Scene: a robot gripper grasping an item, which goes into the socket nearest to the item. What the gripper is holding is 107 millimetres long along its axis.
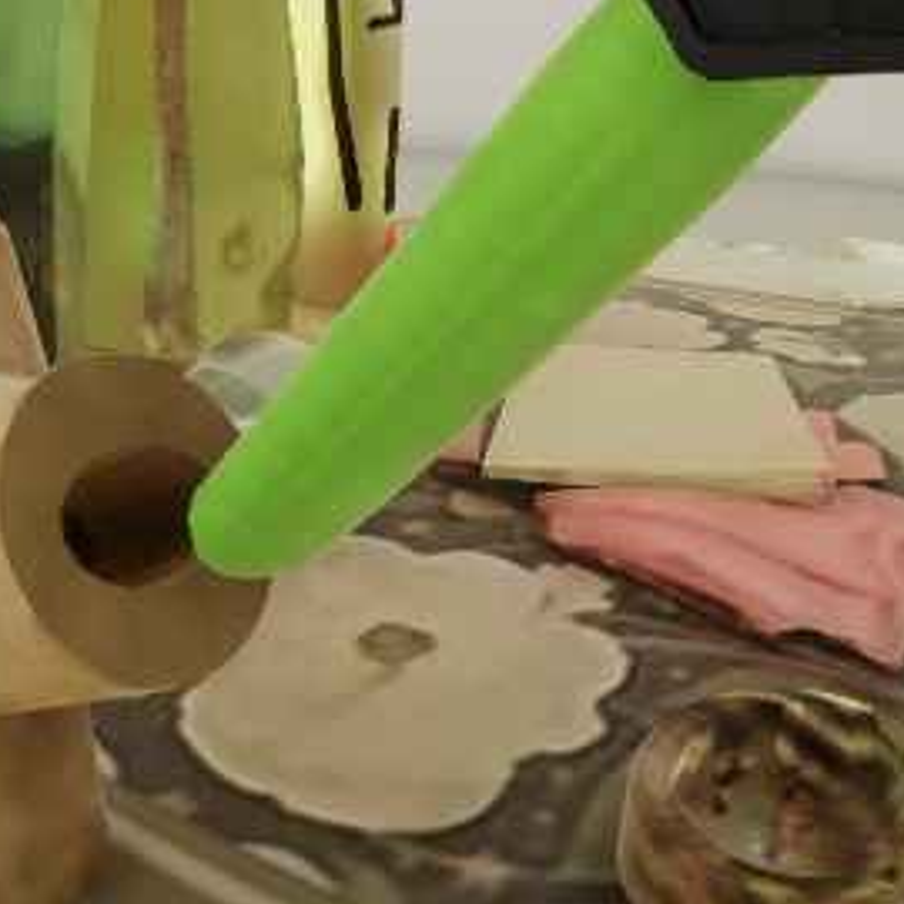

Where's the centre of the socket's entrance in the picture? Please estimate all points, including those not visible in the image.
[147, 514]
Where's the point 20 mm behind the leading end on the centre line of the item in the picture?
[382, 398]
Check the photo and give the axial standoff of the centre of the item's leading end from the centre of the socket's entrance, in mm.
7.7
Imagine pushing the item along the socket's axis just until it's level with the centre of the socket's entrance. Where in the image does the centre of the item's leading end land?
[193, 551]
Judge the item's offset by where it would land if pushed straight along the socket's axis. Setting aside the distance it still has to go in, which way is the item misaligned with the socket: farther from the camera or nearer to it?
Farther
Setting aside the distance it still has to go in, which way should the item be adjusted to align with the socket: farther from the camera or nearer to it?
Nearer
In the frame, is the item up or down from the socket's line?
It's down from the line in the frame.
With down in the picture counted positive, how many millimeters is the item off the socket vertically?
4.4 mm
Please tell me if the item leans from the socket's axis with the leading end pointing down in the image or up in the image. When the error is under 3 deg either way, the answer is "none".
down
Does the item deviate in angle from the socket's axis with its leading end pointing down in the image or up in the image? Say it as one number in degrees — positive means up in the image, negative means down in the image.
-18
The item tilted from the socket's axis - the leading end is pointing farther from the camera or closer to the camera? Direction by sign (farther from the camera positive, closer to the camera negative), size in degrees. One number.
5
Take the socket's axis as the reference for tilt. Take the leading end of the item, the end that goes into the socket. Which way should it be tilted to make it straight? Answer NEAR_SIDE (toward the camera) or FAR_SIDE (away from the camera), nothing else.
NEAR_SIDE
